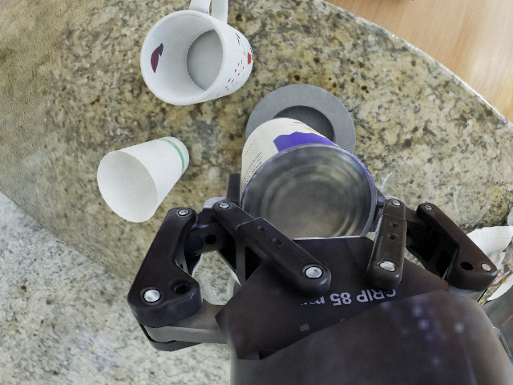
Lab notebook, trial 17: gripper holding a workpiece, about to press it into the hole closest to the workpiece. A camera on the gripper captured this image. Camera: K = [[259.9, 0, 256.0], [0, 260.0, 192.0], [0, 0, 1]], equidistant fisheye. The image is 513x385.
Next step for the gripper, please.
Swing the workpiece's rear end 13° to the left and 3° toward the bottom of the picture, pivoting on its leading end. Shift the workpiece 14 mm to the right and 2 mm toward the top of the picture. Then push it straight in.
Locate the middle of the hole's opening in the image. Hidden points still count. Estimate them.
(300, 140)
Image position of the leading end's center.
(282, 158)
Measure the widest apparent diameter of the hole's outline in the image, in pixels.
71 px
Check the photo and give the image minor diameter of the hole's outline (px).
68 px
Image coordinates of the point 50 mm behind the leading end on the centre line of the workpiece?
(292, 176)
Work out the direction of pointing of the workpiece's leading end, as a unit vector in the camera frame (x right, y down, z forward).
[-0.04, -0.39, 0.92]
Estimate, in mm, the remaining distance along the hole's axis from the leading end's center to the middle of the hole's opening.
Can't tell exactly when looking along the axis: about 45 to 75 mm. A side view would settle it.
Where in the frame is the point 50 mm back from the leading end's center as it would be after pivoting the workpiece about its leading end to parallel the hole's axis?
(276, 179)
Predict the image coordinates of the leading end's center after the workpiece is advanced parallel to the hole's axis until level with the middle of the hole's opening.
(287, 141)
